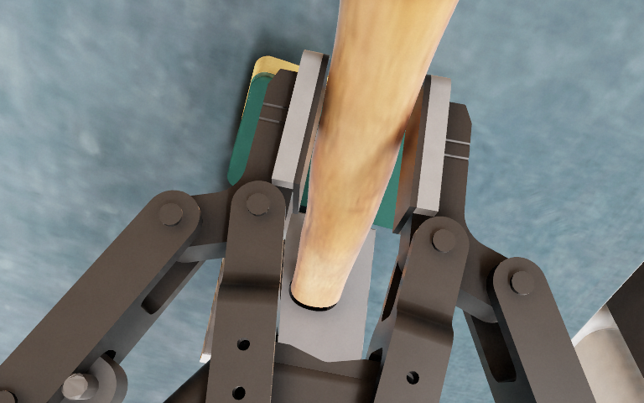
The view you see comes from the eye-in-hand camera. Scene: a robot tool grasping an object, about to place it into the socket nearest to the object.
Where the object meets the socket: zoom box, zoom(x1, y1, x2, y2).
zoom(270, 190, 440, 360)
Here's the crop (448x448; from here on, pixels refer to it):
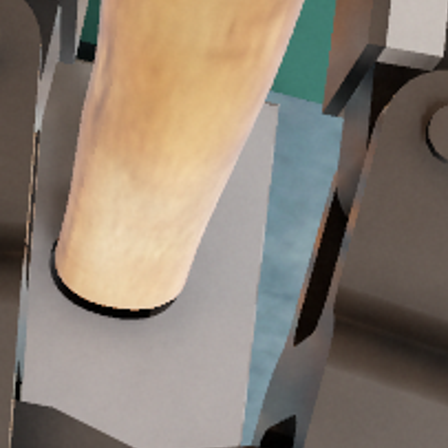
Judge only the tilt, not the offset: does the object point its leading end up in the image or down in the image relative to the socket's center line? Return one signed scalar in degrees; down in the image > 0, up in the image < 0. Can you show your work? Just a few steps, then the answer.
Leading end at x=121, y=264
50 mm back along its center line: x=139, y=192
If it were straight, that would be at x=182, y=206
The difference has a component of 12.7 px up in the image
At about 5.3 px/mm, that's 12.7 / 5.3 = 2.4 mm
Its tail end leans asin(2.4 / 50) = 3° that way, so its leading end points down in the image
Answer: +3
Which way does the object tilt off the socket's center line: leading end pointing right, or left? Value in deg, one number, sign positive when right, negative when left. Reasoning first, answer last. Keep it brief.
Leading end at x=121, y=264
50 mm back along its center line: x=139, y=192
If it were straight, that would be at x=182, y=206
The difference has a component of 42.1 px left
At about 5.29 px/mm, that's 42.1 / 5.29 = 8.0 mm
Its tail end leans asin(8.0 / 50) = 9° that way, so its leading end points right
Answer: +9
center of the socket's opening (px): x=116, y=269
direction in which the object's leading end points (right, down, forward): [-0.08, 0.41, 0.91]
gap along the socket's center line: 5.0 mm
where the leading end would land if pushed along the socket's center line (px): x=116, y=269
